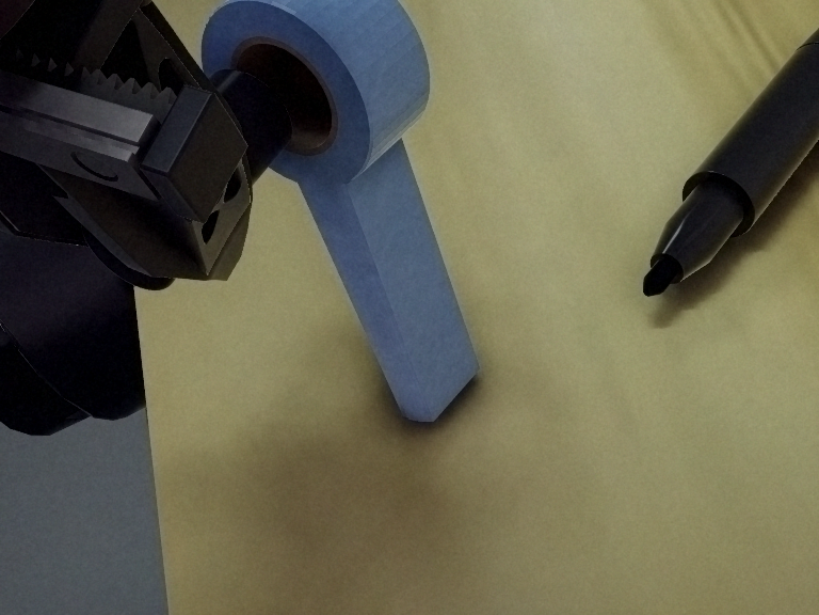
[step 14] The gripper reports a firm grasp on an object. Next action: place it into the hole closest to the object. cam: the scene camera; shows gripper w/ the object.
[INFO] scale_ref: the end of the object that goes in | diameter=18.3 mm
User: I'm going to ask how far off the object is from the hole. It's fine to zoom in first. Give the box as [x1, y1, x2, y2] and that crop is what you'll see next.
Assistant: [150, 0, 410, 260]
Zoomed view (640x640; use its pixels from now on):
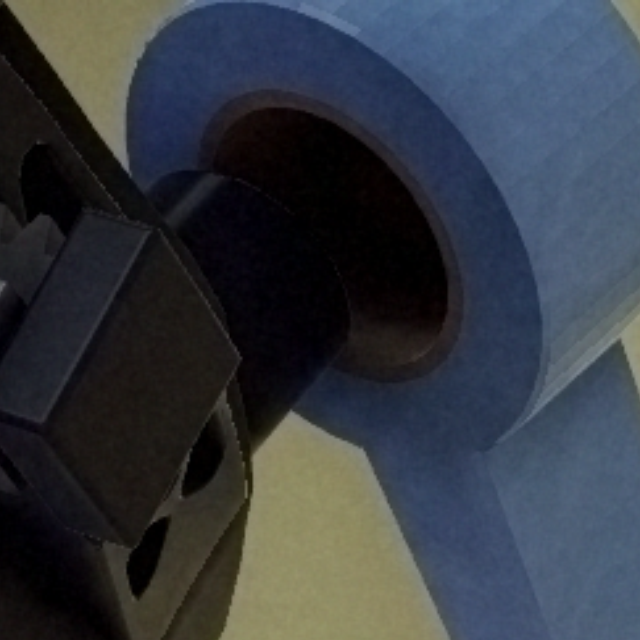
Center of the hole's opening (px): [328, 239]
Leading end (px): [248, 266]
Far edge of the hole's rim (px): [259, 294]
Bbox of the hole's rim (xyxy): [212, 107, 447, 366]
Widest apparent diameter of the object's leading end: 254 px
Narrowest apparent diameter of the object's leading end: 141 px
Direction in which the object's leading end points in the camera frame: [0.49, -0.69, 0.53]
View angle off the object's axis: 55.7 deg
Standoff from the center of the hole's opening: 2.6 mm
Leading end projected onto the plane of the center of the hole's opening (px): [270, 248]
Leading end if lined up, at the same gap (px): [305, 257]

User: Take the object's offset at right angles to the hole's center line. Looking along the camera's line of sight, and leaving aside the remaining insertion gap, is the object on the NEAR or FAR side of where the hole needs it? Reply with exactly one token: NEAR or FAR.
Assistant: FAR

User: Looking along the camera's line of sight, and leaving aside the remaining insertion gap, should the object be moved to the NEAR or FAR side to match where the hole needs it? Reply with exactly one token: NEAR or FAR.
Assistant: NEAR

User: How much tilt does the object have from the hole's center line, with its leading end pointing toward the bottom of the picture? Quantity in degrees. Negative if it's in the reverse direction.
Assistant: -8.1

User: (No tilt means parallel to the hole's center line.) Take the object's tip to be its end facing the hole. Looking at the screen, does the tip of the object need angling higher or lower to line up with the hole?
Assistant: Lower
